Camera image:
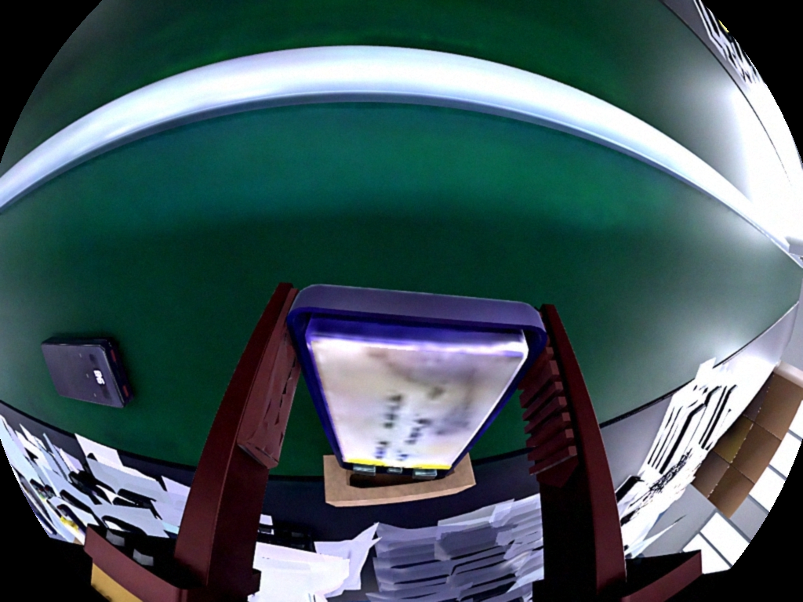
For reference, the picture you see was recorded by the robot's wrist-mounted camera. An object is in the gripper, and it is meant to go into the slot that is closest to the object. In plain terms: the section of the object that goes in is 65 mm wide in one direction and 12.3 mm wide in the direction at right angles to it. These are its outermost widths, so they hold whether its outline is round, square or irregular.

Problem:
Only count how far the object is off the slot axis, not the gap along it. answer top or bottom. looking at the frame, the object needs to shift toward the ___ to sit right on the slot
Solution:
bottom

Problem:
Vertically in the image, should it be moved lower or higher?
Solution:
Lower

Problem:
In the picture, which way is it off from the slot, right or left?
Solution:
left

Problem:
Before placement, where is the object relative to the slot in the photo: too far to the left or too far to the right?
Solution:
It's too far to the left.

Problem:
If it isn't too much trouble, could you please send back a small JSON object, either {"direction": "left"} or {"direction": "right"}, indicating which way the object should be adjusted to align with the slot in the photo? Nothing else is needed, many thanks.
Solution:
{"direction": "right"}

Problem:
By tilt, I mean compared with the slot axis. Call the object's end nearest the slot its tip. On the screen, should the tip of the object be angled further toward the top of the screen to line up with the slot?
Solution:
Yes

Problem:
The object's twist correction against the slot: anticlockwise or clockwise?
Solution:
The twist correction is anticlockwise.
